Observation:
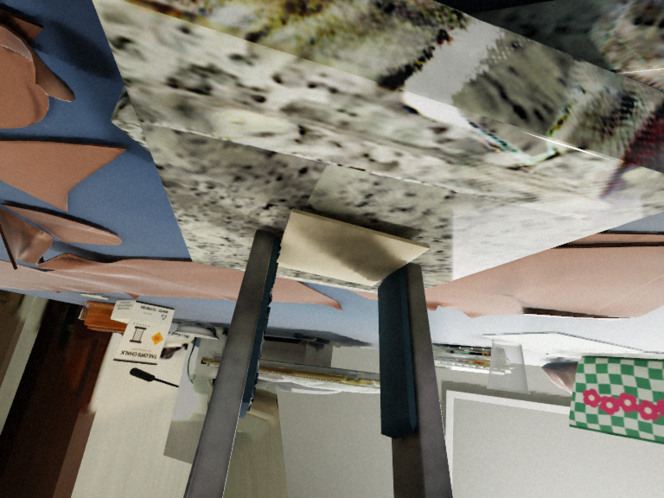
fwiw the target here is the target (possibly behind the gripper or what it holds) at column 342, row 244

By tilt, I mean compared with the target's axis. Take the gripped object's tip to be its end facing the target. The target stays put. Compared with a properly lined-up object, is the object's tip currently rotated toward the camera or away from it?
The tip is rotated 3° away from the camera.
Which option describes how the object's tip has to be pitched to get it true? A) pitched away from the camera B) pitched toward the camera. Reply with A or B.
B
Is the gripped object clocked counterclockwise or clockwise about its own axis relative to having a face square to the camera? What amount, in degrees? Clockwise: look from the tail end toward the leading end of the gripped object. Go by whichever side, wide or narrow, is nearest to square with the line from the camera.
13 deg clockwise
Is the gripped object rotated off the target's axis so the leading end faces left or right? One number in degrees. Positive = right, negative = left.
1
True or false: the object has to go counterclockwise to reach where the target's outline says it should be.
False.
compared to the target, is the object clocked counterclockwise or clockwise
counterclockwise
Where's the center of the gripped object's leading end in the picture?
[341, 249]
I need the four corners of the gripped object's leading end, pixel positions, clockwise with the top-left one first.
[294, 204], [433, 237], [372, 278], [275, 258]
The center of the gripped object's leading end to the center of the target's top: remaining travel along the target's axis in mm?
2.3 mm
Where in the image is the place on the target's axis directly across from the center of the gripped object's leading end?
[341, 250]
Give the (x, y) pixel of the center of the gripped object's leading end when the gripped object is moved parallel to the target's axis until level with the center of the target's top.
[342, 243]
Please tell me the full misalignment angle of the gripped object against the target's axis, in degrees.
3
